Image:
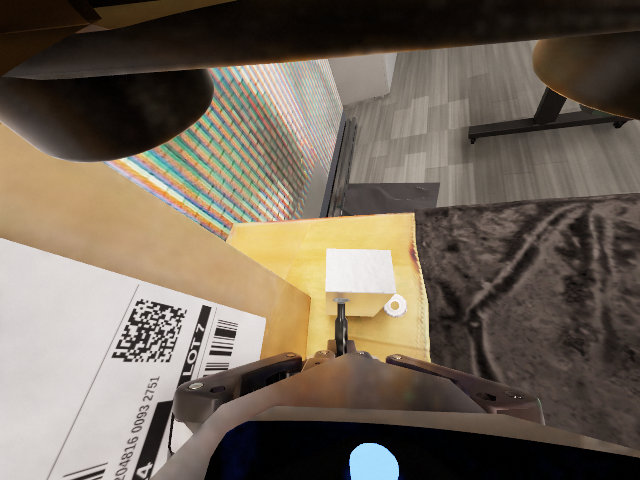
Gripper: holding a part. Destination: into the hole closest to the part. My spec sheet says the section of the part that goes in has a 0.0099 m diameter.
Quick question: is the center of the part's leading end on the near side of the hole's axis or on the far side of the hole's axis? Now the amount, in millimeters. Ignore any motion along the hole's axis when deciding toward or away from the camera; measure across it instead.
Can't tell exactly from this view: somewhere between 7 mm to the near side and 6 mm to the far side. I'd look again from closer, or from another side.

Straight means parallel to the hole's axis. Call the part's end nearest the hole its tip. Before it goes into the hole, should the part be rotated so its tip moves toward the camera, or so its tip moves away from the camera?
It should be rotated so its tip moves away from the camera.

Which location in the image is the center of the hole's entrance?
[341, 300]

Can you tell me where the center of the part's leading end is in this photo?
[341, 303]

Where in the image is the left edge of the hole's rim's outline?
[334, 300]

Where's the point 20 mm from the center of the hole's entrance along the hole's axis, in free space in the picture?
[341, 328]

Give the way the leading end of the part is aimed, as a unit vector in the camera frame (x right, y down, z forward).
[0.01, -1.00, 0.07]

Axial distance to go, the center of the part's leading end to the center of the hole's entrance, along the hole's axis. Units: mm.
2 mm

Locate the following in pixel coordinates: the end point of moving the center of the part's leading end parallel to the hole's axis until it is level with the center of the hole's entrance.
[341, 300]
